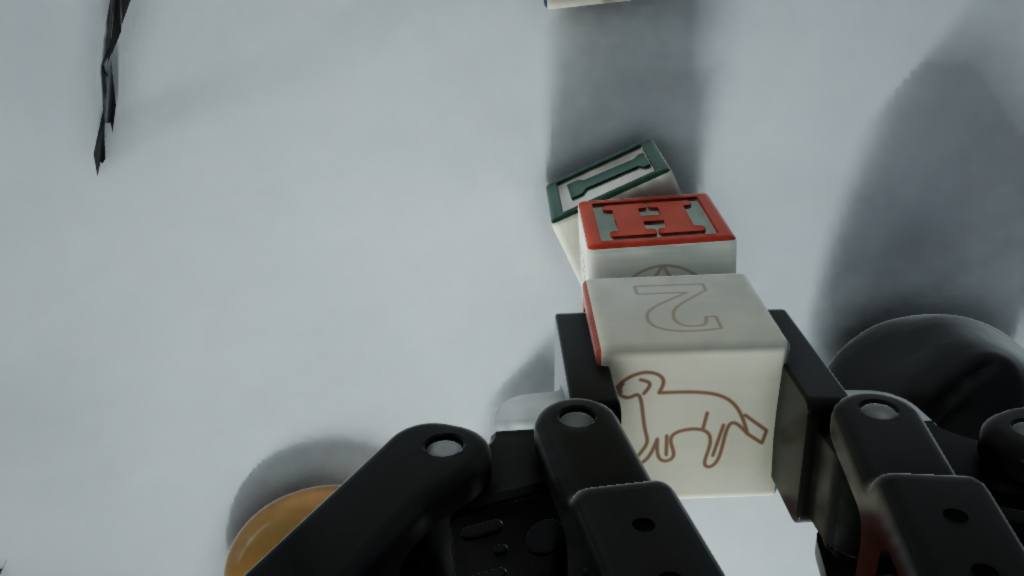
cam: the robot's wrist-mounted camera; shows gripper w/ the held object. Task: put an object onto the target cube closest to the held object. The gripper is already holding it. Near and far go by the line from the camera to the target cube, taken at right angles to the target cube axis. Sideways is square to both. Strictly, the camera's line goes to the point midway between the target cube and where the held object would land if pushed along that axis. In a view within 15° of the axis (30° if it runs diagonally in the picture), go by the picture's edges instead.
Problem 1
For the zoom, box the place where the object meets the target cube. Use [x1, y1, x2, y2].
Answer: [490, 200, 790, 500]
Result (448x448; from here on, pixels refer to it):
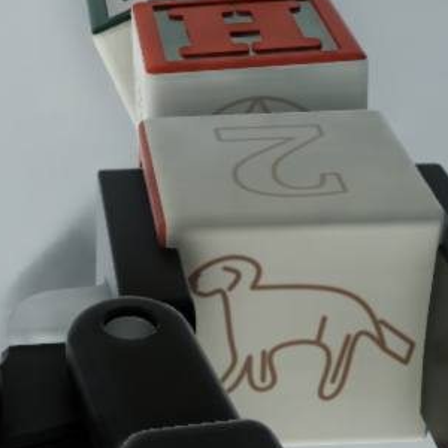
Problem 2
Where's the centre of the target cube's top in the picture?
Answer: (258, 169)
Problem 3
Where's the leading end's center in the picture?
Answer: (256, 215)
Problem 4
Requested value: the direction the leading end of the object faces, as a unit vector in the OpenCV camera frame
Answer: [-0.02, -0.38, 0.92]
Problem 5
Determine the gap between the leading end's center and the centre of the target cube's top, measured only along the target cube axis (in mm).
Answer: 9
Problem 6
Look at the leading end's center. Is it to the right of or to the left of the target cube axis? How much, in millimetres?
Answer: 2 mm left
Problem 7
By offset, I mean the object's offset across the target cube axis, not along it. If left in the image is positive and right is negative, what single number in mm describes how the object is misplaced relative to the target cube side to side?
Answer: +2 mm
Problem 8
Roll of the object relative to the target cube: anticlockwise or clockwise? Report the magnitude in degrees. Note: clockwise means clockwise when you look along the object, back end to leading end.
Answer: 2° clockwise
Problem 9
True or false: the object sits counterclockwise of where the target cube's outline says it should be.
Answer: False.
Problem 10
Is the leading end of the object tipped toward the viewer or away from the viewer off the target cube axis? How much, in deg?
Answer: 0°
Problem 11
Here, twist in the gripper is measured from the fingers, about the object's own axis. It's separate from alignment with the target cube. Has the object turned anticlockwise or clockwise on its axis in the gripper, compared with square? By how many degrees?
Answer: 1° anticlockwise
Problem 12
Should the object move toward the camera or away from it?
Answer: toward
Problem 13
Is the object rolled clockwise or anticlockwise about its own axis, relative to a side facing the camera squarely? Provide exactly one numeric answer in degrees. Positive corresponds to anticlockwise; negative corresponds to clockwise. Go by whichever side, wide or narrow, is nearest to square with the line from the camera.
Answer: -20
